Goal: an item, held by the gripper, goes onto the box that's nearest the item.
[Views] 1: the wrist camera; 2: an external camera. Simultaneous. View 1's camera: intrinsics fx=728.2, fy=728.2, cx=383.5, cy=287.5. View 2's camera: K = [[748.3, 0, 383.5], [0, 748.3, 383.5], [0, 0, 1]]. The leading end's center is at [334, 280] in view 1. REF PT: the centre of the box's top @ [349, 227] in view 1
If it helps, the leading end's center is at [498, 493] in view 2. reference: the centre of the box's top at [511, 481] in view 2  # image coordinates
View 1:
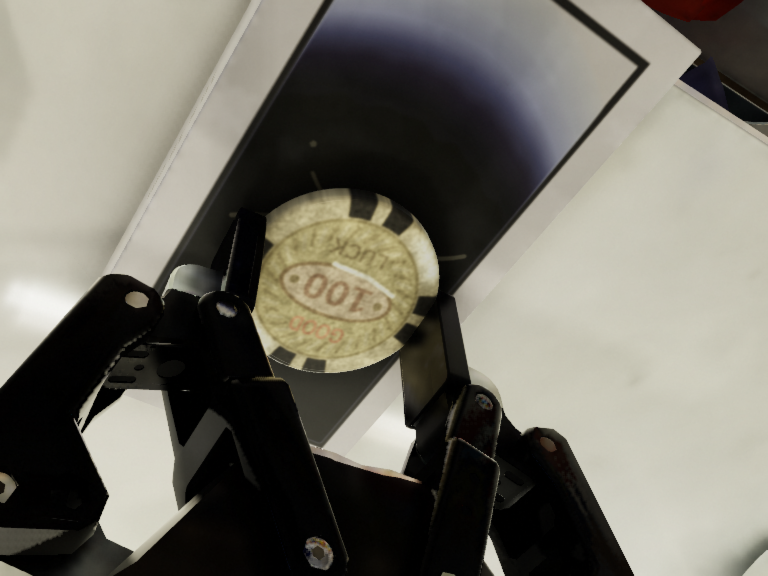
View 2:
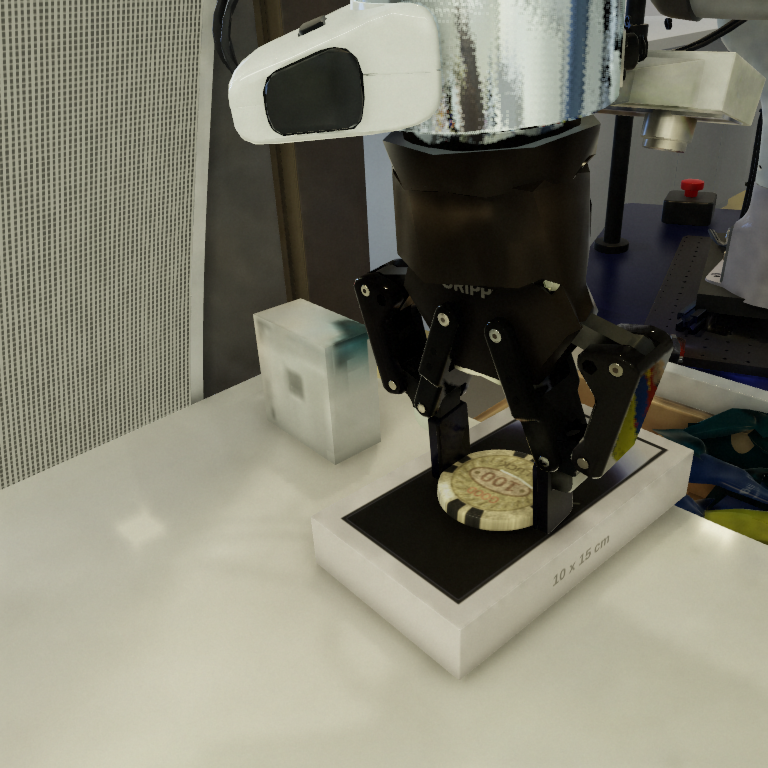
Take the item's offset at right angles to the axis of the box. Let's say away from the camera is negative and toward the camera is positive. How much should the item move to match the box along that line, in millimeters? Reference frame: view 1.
+15.1 mm

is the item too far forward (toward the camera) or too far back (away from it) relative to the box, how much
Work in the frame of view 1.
too far back, 15.1 mm

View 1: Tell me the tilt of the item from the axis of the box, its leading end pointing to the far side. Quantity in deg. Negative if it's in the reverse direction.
1

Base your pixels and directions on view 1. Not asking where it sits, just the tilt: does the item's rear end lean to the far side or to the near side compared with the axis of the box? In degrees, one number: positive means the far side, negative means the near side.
-1
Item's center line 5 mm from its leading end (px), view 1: [335, 290]
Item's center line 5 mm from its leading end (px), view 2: [498, 485]
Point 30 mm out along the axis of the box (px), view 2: [513, 430]
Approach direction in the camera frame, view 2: [0.05, 0.88, 0.48]
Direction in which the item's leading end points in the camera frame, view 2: [0.04, 0.88, 0.46]
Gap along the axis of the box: 3.2 mm
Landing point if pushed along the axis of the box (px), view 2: [498, 498]
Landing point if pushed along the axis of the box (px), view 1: [334, 273]

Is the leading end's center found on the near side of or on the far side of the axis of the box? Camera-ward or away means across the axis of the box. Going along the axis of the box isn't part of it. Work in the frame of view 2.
Near side

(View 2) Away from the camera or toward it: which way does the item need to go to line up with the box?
away

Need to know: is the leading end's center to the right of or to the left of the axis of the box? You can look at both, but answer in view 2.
Left

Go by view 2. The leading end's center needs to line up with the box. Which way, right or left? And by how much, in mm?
Right, 5.9 mm
